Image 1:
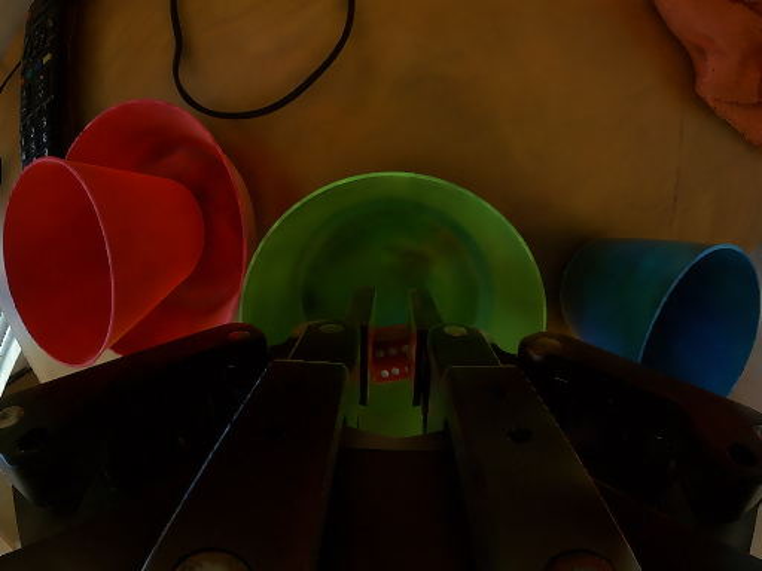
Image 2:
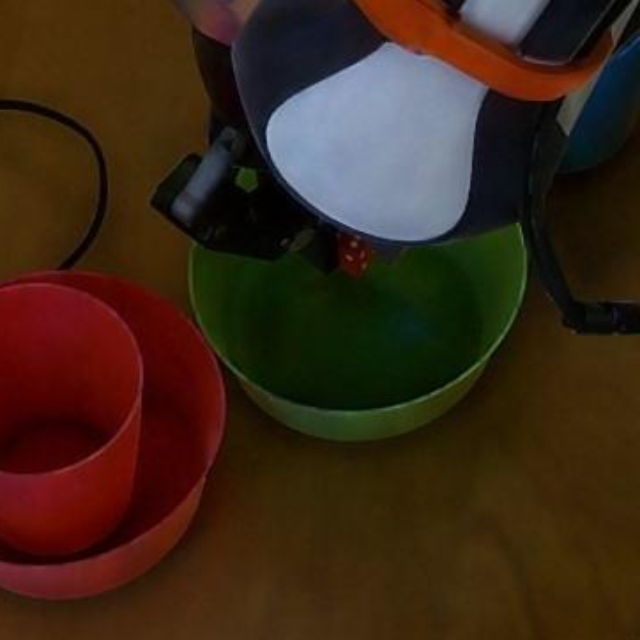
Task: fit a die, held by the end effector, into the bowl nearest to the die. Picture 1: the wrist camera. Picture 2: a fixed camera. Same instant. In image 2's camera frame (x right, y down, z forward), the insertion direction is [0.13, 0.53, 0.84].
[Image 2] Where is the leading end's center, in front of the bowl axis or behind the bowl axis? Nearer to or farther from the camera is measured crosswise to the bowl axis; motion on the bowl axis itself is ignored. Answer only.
behind
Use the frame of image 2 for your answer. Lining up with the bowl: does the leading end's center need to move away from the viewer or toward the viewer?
toward
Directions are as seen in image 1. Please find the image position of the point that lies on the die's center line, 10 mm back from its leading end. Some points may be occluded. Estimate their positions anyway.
[393, 356]
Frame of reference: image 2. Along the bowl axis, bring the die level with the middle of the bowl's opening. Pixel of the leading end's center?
[354, 263]
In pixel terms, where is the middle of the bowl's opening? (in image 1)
[392, 339]
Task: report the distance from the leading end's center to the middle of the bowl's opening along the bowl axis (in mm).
7
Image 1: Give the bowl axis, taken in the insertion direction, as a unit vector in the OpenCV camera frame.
[0.03, -0.25, 0.97]
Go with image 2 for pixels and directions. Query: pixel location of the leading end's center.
[353, 253]
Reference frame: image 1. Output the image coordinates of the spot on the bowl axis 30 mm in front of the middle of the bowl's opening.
[392, 380]
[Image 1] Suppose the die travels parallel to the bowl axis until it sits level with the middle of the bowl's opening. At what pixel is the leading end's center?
[393, 336]
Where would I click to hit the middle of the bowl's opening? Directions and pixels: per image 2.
[357, 266]
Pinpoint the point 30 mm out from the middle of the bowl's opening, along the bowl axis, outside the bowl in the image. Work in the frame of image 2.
[351, 222]
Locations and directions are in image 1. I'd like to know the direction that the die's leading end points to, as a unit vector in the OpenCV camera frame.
[0.04, -0.25, 0.97]
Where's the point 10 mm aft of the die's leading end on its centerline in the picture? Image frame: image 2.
[351, 239]
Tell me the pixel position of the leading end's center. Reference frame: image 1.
[393, 343]
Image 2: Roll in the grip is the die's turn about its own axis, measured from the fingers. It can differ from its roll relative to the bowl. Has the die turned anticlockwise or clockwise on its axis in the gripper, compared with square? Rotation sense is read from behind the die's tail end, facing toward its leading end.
anticlockwise
